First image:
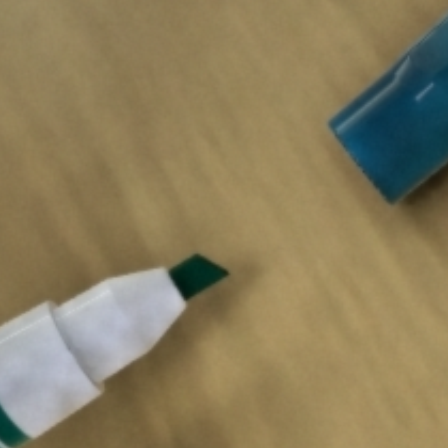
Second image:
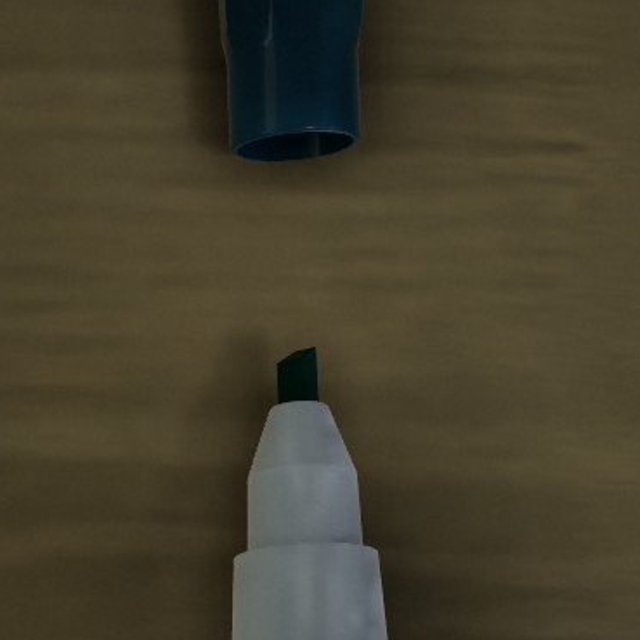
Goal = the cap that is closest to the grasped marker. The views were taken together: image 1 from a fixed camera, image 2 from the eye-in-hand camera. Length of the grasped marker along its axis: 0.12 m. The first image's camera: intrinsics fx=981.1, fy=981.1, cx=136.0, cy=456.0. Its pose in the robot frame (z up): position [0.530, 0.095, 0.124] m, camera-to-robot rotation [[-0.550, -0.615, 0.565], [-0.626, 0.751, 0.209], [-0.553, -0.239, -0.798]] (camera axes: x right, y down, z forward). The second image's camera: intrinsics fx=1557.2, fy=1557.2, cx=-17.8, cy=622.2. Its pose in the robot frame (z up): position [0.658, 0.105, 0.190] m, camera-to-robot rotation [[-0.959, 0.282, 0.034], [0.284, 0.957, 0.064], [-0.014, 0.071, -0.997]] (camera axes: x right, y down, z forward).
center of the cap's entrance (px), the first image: (358, 165)
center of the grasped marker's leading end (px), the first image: (223, 264)
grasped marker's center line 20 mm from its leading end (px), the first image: (106, 335)
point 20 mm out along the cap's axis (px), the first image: (245, 259)
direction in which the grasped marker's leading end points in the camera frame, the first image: [0.85, -0.49, -0.17]
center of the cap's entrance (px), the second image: (295, 146)
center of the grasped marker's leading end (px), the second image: (299, 346)
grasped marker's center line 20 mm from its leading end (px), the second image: (306, 518)
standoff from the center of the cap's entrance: 22.7 mm
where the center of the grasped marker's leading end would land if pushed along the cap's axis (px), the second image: (291, 143)
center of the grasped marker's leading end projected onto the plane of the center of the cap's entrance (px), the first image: (352, 157)
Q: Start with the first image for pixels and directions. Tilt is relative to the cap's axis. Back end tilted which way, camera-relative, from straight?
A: Toward the camera.
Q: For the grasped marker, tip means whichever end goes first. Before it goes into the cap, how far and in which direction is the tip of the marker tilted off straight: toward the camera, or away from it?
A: 8° away from the camera
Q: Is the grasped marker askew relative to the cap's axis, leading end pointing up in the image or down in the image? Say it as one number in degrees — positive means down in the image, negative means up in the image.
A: 9
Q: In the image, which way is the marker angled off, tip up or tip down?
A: Tip down
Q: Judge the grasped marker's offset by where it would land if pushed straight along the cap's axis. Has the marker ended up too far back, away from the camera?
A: No
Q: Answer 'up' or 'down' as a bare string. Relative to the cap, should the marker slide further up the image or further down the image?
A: down
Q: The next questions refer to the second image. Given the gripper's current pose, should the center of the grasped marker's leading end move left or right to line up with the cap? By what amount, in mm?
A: 0.3 mm right
